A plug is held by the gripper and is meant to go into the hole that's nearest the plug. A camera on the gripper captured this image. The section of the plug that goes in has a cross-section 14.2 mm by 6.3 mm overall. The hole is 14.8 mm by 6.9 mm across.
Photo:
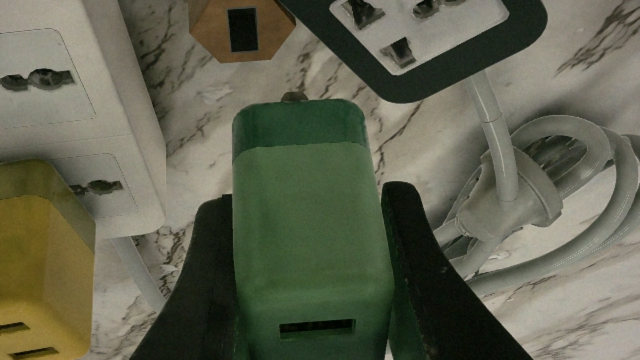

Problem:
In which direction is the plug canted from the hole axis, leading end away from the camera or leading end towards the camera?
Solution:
away

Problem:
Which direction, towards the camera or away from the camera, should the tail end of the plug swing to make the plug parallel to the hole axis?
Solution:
away

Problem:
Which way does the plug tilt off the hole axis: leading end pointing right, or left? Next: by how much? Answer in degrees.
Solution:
right, 2°

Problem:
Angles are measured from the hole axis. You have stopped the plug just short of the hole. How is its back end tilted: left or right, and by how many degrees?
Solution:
Left, 2°

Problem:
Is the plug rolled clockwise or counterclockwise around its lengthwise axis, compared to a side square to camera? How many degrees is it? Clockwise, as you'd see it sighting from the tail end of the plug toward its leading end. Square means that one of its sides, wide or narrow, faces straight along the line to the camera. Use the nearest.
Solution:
clockwise, 2°
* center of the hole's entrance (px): [243, 30]
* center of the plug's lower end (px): [294, 113]
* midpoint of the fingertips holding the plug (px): [306, 248]
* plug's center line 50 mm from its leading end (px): [311, 298]
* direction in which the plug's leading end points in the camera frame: [-0.09, -0.75, 0.66]
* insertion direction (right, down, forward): [-0.12, -0.83, 0.54]
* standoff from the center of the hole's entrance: 28.1 mm
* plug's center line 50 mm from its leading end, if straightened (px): [321, 314]
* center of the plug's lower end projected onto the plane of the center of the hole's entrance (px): [282, 26]
